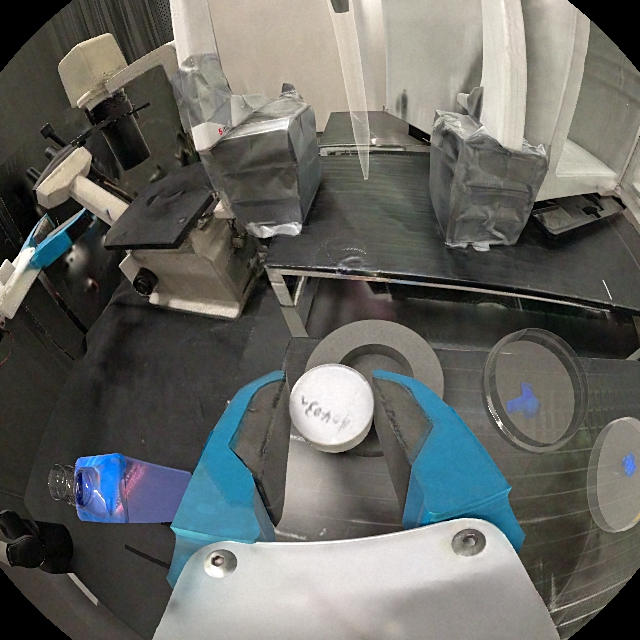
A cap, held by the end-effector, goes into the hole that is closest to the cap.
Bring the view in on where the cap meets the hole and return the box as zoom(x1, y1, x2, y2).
zoom(160, 290, 410, 540)
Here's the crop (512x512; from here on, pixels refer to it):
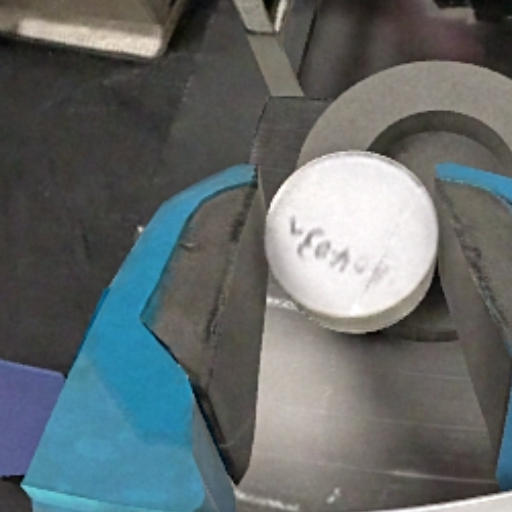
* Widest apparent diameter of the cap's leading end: 158 px
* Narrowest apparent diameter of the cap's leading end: 150 px
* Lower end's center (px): (356, 254)

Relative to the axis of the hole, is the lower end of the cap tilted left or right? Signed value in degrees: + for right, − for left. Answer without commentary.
-1
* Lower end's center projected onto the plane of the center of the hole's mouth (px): (358, 259)
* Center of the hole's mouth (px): (439, 183)

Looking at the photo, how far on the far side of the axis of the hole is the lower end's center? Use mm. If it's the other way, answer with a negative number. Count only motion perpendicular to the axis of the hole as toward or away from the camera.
-20.3
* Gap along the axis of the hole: 4.7 mm
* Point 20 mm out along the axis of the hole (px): (442, 153)
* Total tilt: 2°
